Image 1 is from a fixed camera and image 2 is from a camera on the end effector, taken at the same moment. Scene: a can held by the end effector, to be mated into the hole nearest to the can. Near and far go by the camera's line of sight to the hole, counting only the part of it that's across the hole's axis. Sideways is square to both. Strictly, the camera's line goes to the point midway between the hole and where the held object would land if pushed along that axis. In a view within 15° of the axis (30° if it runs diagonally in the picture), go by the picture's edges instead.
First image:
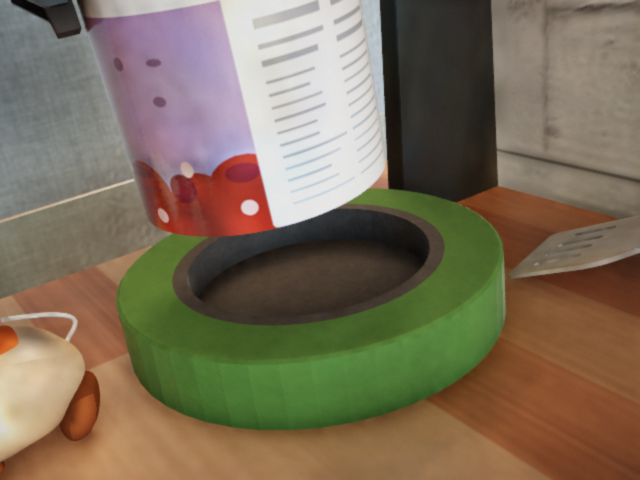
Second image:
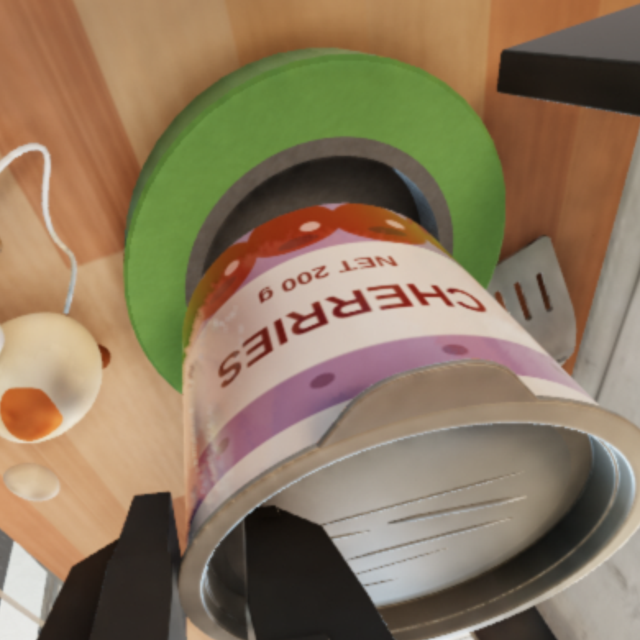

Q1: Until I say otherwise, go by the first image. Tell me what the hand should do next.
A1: Swing the can's back end 4° right and 3° farther from the camera, pivoting on its leading end. Move the can 0.0079 m right and 0.0022 m farther from the camera. Then slide it straight in.
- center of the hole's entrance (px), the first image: (307, 254)
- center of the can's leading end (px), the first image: (265, 179)
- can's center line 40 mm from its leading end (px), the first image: (227, 21)
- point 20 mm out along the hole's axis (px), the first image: (297, 185)
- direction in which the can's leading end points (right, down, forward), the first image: [0.19, 0.88, 0.44]
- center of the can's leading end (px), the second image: (320, 340)
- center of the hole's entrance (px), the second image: (322, 287)
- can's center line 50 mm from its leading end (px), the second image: (400, 542)
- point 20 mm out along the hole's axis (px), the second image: (349, 327)
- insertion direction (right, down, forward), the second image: [-0.19, -0.62, 0.76]
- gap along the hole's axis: 0.0239 m
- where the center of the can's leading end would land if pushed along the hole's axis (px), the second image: (293, 291)
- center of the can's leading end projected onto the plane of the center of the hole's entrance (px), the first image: (279, 262)
